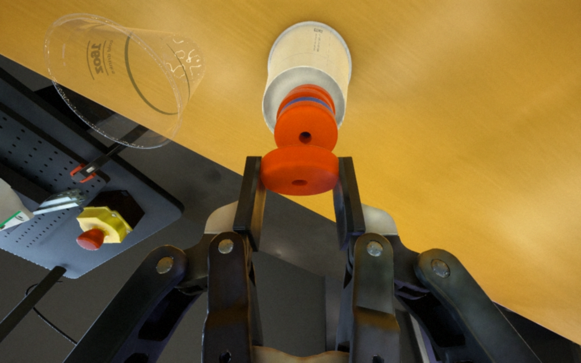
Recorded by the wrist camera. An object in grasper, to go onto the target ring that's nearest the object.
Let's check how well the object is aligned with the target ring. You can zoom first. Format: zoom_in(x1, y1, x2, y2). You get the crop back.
zoom_in(190, 10, 370, 190)
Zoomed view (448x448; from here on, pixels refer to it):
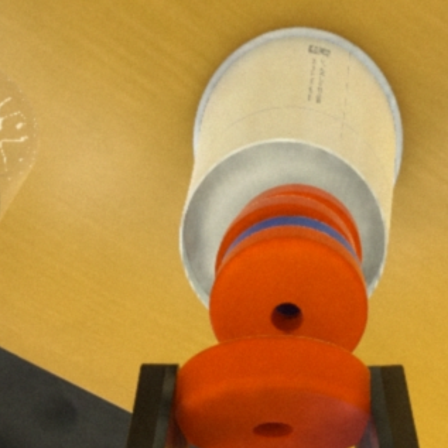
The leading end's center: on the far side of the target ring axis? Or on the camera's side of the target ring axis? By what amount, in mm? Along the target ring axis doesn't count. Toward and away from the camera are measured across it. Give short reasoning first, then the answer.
Leading end at [273, 383], target ring at [286, 318]
Gap along the axis ≈ 29.8 mm
Pushed straight on, it lands at [282, 310]
Its miss has a component of 7.2 px towards the camera
Scale that way ≈ 3.86 px/mm
Offset = 7.2 / 3.86 = 1.9 mm
=> 1.9 mm to the camera's side
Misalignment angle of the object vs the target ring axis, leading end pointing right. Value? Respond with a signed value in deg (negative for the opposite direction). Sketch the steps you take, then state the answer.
Leading end at [273, 383]
10 mm back along its center line: [273, 431]
If it were straight, that would be at [269, 415]
The difference has a component of 5.6 px right
At about 5.5 px/mm, that's 5.6 / 5.5 = 1.0 mm
Its rear end leans asin(1.0 / 10) = 6° that way, so its leading end points left
=> -6
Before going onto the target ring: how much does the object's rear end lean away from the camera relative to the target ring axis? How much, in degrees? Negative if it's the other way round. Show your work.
Leading end at [273, 383]
10 mm back along its center line: [273, 431]
If it were straight, that would be at [269, 415]
The difference has a component of 19.5 px away from the camera
At about 4.27 px/mm, that's 19.5 / 4.27 = 4.6 mm
Its rear end leans asin(4.6 / 10) = 27° that way, so its leading end points towards the camera
=> 27
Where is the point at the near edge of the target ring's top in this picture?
[295, 240]
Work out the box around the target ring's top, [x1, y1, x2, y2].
[208, 241, 367, 383]
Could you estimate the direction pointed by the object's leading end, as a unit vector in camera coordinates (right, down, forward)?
[0.02, -0.92, 0.40]
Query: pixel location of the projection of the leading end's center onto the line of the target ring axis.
[279, 392]
